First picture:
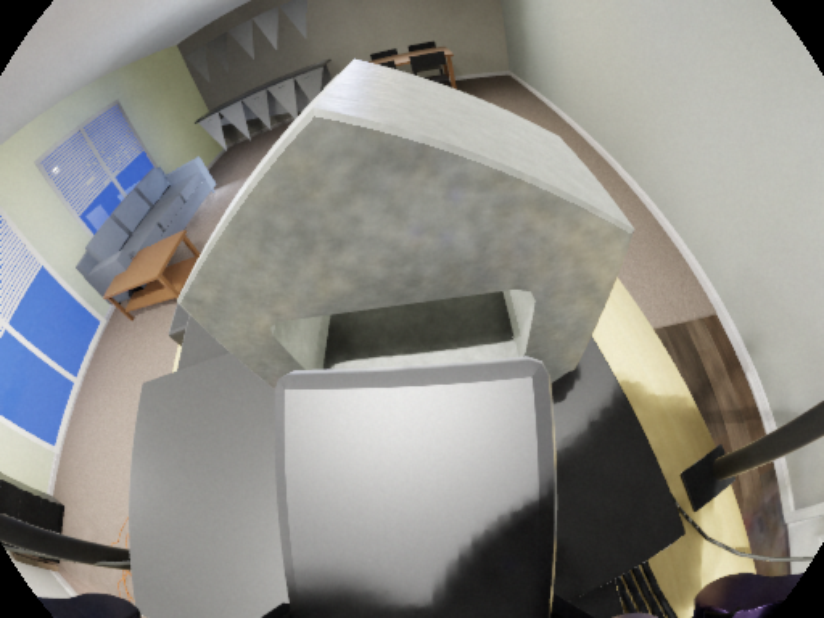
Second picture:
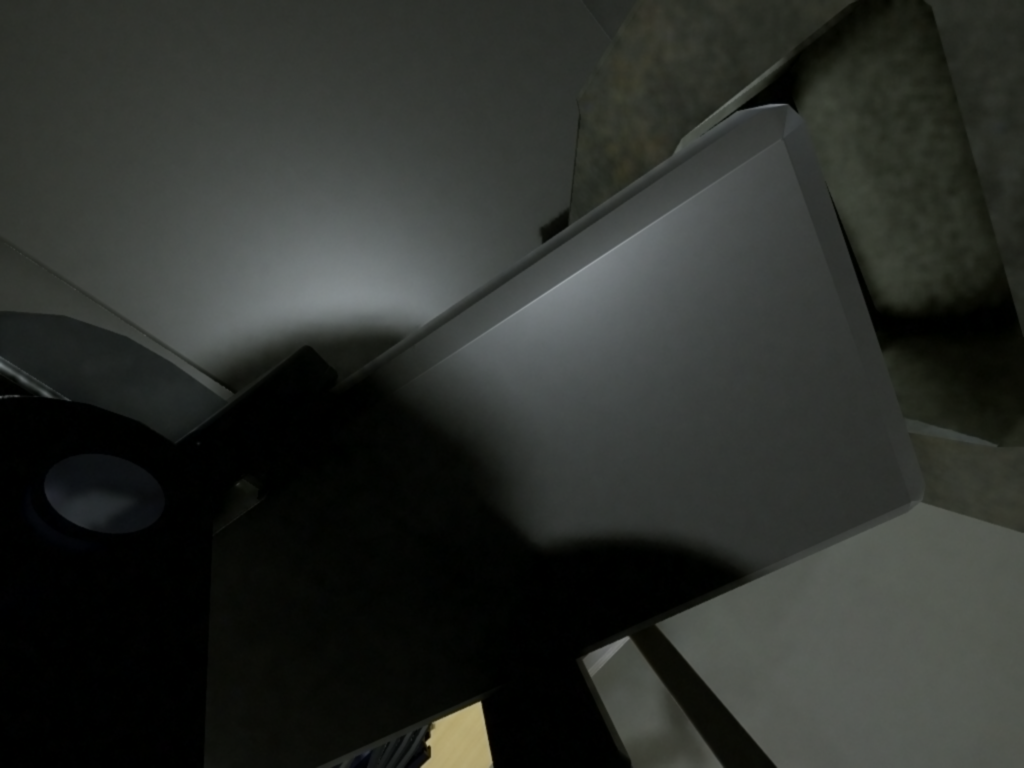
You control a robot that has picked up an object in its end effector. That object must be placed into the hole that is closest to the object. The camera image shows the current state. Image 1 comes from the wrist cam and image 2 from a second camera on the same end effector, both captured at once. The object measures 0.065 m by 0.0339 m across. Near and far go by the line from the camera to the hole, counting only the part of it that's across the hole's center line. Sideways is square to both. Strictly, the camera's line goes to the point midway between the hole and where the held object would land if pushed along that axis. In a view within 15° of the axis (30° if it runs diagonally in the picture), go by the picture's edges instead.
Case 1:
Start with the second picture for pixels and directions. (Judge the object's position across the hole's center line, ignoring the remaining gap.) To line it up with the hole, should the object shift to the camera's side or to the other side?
the camera's side
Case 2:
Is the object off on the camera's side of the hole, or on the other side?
the other side
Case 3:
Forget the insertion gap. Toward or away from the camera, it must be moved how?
Toward the camera
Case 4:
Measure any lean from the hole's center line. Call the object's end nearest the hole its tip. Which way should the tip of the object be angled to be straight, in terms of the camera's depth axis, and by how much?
Away from the camera, 14°
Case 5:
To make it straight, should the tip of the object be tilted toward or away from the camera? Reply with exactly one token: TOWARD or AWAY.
AWAY
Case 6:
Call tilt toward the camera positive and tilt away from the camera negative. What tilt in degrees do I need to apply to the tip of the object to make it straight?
-14°
